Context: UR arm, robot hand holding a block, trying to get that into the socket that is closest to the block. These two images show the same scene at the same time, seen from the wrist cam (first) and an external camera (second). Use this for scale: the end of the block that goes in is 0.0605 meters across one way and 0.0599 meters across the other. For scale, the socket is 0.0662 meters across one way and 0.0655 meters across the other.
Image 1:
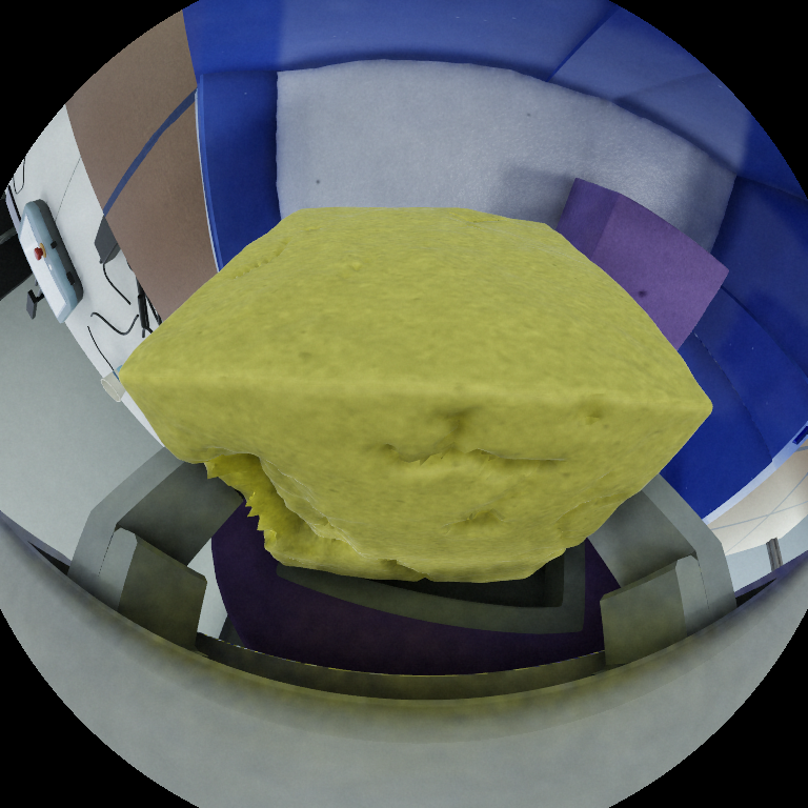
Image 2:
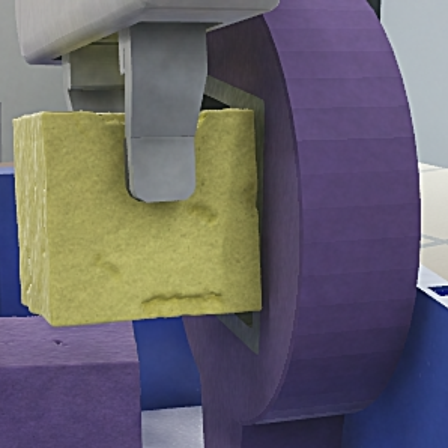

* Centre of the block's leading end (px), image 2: (230, 206)
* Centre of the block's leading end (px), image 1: (410, 475)
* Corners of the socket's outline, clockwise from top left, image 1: (377, 383), (555, 416), (562, 609), (304, 561)
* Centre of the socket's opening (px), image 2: (221, 204)

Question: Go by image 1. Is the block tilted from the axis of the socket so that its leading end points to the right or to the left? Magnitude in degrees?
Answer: 0°

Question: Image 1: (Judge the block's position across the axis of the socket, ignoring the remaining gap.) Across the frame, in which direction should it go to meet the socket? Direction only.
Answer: right

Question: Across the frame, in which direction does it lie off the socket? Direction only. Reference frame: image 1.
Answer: left
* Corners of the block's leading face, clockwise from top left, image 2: (200, 113), (257, 107), (264, 312), (207, 292)

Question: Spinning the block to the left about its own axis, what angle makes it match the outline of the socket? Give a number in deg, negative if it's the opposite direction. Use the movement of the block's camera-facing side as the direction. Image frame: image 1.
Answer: +10
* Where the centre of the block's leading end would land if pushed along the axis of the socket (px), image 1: (410, 478)
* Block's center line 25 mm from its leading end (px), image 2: (152, 210)
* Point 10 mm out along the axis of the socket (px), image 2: (192, 205)
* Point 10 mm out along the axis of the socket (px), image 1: (462, 461)
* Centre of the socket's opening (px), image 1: (456, 480)
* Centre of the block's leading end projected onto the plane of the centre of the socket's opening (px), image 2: (234, 206)

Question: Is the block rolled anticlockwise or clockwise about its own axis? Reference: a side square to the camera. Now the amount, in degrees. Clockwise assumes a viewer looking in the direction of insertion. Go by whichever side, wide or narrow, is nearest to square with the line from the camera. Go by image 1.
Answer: 1° anticlockwise
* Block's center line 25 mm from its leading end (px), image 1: (414, 416)
